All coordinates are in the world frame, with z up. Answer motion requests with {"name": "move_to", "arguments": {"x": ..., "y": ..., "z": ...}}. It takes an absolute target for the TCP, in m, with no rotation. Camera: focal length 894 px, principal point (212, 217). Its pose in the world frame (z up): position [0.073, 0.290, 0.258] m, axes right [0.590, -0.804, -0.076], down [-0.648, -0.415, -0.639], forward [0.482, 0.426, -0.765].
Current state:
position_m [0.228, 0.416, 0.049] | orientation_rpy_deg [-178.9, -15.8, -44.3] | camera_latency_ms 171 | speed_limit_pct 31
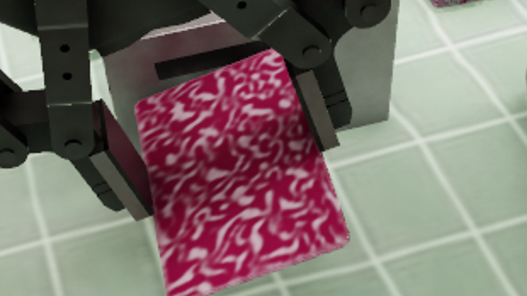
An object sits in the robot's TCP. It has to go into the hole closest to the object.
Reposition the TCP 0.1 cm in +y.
{"name": "move_to", "arguments": {"x": 0.228, "y": 0.417, "z": 0.049}}

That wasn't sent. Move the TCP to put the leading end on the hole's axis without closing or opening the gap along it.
{"name": "move_to", "arguments": {"x": 0.238, "y": 0.407, "z": 0.052}}

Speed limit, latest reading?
31%
